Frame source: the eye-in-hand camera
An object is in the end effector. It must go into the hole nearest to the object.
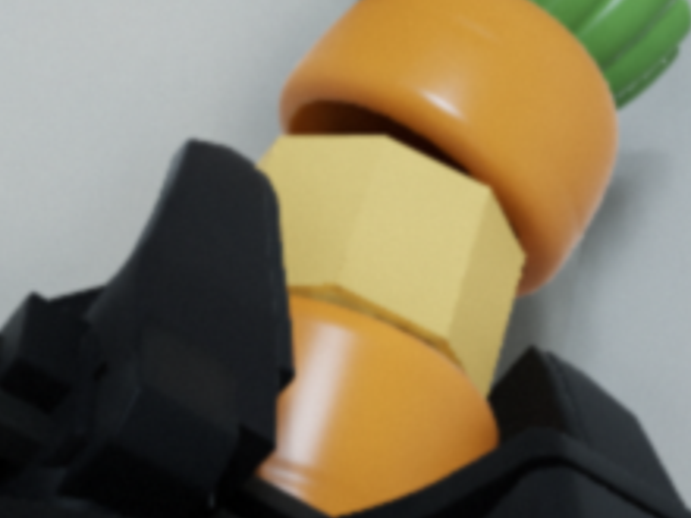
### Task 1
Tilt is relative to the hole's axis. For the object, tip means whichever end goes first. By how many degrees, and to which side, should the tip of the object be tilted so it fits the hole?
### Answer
16° to the right

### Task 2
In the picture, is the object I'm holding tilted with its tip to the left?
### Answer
Yes

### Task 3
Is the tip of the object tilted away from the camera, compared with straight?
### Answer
Yes

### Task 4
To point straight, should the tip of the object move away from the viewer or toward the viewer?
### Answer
toward

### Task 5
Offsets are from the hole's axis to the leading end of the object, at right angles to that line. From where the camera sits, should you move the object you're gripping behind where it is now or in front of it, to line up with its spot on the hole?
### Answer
Behind

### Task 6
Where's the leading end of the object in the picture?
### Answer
[380, 219]

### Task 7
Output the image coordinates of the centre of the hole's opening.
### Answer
[404, 197]

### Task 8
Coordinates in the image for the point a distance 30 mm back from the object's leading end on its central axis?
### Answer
[297, 471]

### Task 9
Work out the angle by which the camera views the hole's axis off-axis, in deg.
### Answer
65°

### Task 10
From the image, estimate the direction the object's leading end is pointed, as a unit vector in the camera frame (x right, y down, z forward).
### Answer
[0.26, -0.77, 0.59]

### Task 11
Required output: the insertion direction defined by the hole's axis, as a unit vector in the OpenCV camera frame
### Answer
[0.54, -0.70, 0.47]

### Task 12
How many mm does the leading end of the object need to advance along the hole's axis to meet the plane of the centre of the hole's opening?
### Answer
6 mm

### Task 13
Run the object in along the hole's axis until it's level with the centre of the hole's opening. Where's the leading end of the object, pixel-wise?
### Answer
[409, 181]

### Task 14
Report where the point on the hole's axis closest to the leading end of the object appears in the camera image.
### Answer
[376, 235]

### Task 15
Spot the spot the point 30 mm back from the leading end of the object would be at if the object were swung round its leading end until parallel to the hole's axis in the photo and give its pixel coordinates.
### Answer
[213, 442]
